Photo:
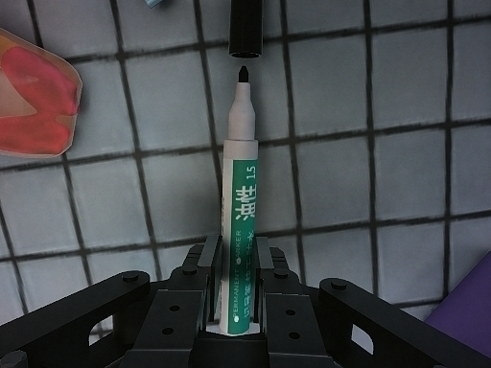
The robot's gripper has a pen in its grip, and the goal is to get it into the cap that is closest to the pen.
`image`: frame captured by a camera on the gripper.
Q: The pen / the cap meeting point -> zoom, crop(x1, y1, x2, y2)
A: crop(190, 30, 290, 130)
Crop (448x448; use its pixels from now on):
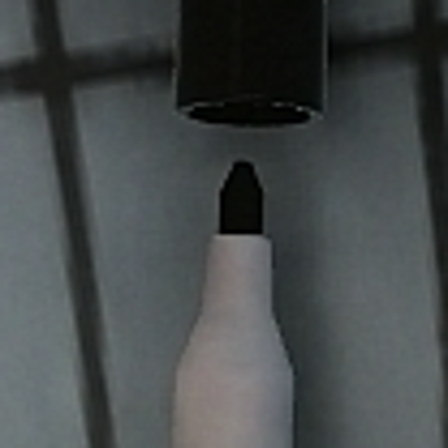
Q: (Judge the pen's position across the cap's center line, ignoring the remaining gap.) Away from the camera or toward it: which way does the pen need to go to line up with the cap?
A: away
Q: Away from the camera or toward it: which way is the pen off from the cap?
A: toward
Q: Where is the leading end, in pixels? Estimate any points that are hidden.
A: [243, 161]
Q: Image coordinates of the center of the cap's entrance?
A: [249, 115]
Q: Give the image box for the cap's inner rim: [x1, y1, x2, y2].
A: [189, 103, 308, 126]
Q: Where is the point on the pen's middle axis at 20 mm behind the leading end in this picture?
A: [235, 374]
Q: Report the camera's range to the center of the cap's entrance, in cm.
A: 15.8 cm
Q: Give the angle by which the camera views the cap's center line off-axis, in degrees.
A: 80.1°
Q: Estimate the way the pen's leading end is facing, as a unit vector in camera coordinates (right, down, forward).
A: [0.04, -0.98, -0.18]
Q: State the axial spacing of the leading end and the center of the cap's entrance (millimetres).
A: 5.5 mm
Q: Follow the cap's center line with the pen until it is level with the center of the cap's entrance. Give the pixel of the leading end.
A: [244, 100]
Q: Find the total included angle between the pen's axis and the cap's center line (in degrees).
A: 1.3°
